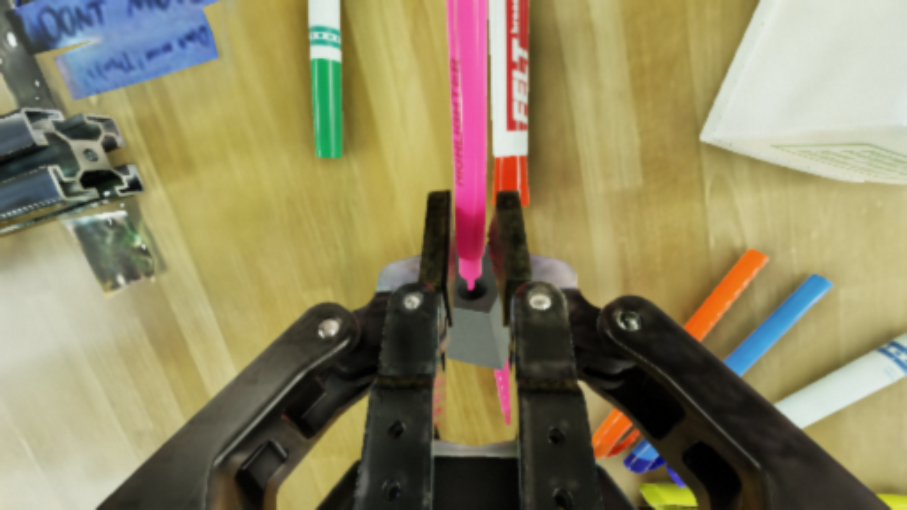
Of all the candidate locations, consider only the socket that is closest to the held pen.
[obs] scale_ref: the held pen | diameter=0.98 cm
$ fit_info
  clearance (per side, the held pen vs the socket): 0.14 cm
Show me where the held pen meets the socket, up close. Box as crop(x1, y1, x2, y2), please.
crop(370, 180, 550, 360)
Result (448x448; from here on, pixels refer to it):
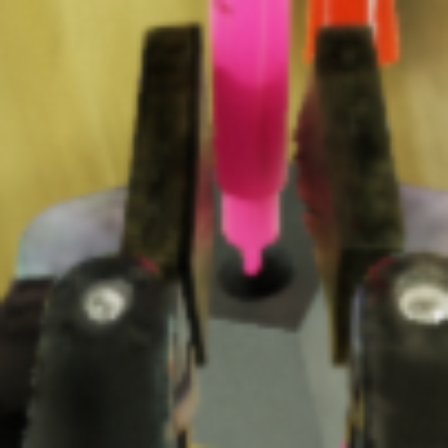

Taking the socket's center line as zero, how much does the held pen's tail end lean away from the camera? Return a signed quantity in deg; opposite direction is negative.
-9

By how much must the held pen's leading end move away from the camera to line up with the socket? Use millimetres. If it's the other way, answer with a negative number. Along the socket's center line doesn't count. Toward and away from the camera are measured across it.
+2.3

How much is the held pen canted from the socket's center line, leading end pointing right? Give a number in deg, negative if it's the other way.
-9

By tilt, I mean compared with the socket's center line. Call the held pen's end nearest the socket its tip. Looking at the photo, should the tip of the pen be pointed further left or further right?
It should be pointed further right.
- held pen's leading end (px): (251, 271)
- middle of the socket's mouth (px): (257, 272)
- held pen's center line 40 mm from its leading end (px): (248, 57)
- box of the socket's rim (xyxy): [217, 245, 297, 300]
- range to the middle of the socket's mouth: 15.0 cm
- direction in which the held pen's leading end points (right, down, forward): [0.04, 0.72, 0.69]
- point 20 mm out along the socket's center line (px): (231, 169)
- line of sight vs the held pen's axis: 41°
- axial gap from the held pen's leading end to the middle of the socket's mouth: 2.3 mm
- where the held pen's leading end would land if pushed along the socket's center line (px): (254, 282)
